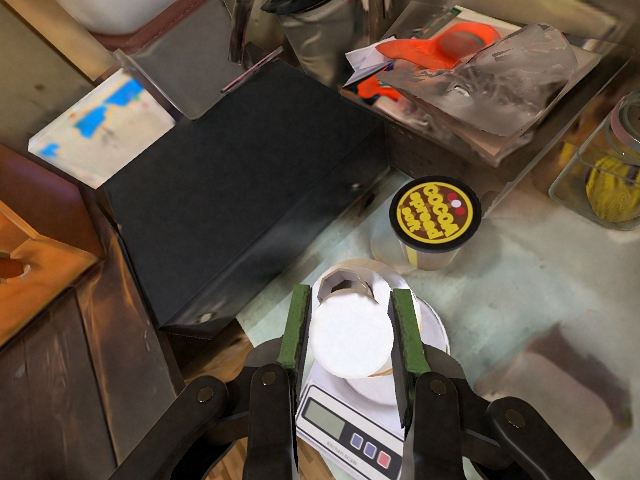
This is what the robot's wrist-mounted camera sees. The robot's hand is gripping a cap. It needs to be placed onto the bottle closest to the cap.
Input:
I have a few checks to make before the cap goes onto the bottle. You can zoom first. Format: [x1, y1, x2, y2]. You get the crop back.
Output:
[230, 180, 480, 430]
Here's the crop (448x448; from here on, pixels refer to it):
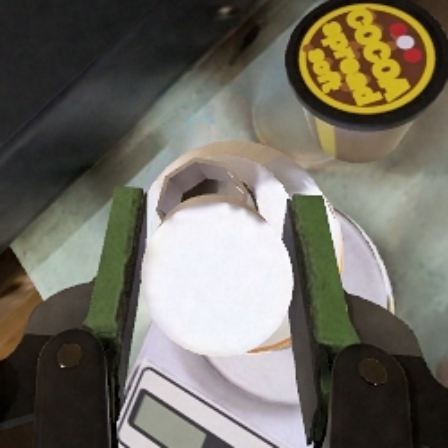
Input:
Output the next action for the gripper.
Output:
Swing the cap's rear end 11 degrees left and 21 degrees up in the image, pivoting on its bottom. Move the cap 4.7 mm left and 17.4 mm up in the image. Then slide it straight on.
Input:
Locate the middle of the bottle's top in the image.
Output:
[201, 201]
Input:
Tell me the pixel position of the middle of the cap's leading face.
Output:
[214, 259]
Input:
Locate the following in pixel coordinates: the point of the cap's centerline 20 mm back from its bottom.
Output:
[216, 280]
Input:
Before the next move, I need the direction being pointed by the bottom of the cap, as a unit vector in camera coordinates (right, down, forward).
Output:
[0.09, 0.08, 0.99]
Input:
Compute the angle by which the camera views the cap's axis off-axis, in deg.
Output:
12 degrees
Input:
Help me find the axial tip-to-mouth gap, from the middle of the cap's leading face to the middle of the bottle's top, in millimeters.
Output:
8.3 mm
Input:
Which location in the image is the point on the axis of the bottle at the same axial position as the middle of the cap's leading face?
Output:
[194, 194]
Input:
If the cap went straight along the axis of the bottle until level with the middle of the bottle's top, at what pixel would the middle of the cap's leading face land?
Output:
[220, 263]
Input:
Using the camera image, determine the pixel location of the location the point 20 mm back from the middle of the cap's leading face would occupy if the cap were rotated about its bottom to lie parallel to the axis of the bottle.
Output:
[196, 246]
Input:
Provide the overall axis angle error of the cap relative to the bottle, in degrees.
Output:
23 degrees
